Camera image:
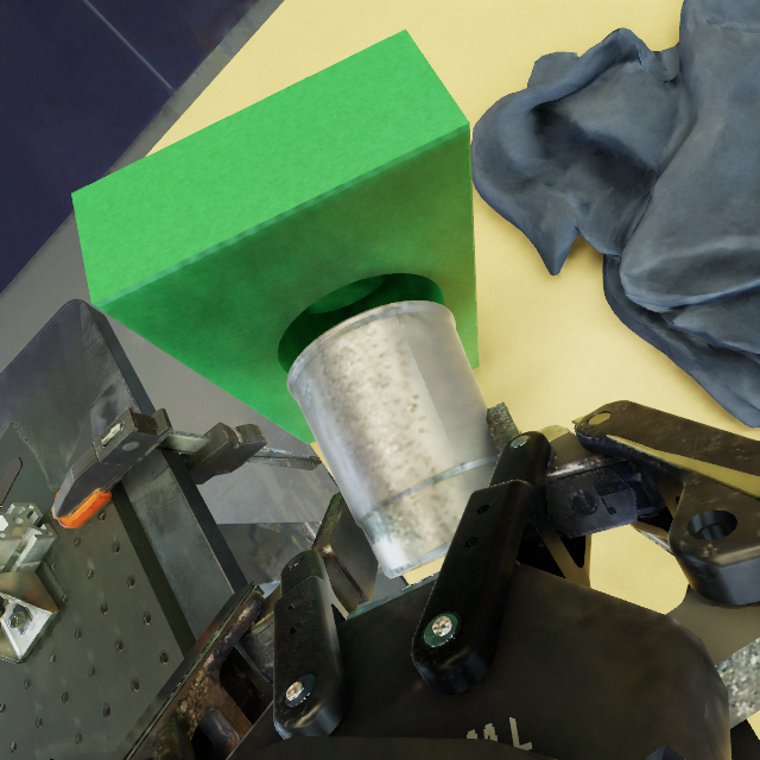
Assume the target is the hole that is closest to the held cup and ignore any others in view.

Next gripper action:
Move the held cup 0.47 cm to the far side. Then push it straight in.
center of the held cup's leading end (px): [372, 356]
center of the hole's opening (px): [363, 334]
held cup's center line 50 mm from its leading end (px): [430, 484]
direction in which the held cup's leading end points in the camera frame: [-0.38, -0.85, 0.37]
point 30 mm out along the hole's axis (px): [393, 402]
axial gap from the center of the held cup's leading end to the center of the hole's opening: 1.23 cm
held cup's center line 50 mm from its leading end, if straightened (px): [428, 484]
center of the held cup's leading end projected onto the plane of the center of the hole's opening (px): [360, 329]
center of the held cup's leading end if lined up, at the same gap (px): [375, 361]
